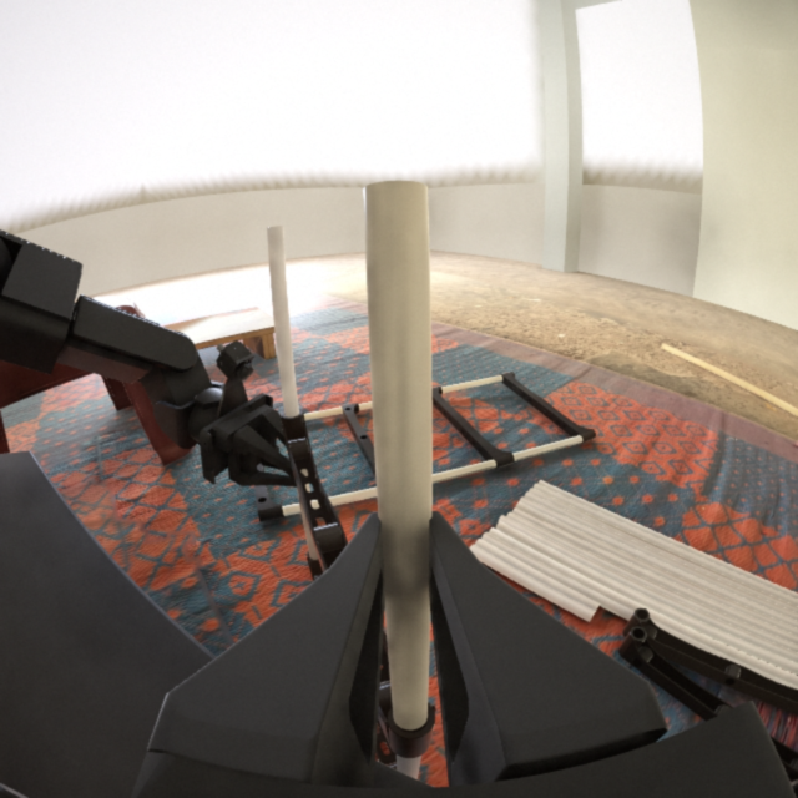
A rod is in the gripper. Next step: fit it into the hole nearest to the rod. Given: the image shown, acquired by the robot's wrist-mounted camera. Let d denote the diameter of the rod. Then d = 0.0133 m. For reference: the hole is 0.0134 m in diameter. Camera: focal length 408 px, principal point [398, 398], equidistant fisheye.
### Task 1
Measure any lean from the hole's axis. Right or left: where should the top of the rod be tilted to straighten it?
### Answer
right
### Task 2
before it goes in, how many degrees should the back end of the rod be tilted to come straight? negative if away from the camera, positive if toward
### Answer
+9°
